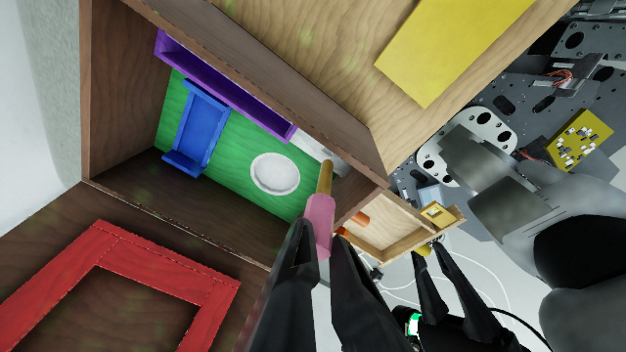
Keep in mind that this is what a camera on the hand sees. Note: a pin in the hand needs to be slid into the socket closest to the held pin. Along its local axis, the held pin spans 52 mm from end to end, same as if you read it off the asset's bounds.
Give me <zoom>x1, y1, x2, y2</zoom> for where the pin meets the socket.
<zoom>280, 120, 380, 220</zoom>
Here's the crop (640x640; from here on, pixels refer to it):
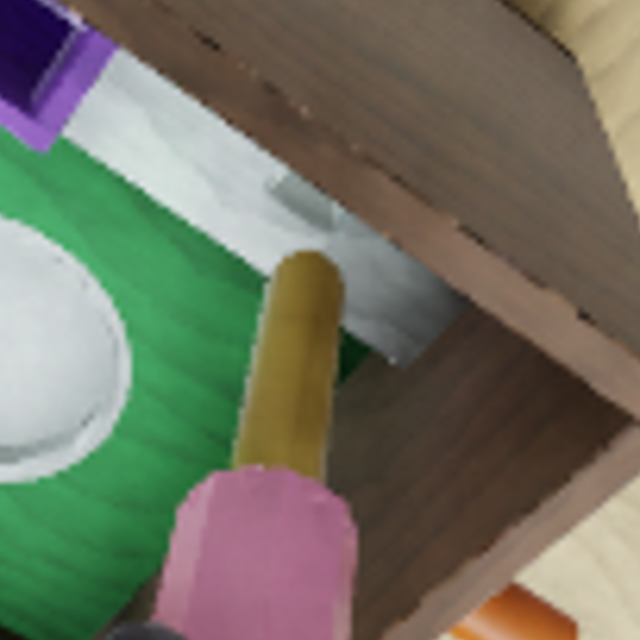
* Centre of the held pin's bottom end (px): (310,262)
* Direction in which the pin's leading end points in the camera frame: [0.15, -0.64, 0.75]
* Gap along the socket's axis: 20.9 mm
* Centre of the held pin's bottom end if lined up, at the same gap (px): (318,288)
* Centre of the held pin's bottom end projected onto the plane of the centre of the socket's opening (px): (319,160)
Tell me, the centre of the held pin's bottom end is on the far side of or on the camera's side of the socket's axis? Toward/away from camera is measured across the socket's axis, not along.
Camera's side
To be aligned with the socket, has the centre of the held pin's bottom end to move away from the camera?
Yes
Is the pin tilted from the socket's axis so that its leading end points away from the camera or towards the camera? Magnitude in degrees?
Towards, 8 deg
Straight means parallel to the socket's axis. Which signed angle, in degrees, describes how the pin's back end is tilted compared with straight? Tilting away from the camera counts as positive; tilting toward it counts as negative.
+8°
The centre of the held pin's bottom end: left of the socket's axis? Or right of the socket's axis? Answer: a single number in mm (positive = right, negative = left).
-0.8
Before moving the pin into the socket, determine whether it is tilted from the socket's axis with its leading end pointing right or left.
Right
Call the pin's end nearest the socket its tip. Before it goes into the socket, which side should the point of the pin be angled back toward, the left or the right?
It should be angled back toward the left.
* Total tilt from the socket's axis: 8 deg
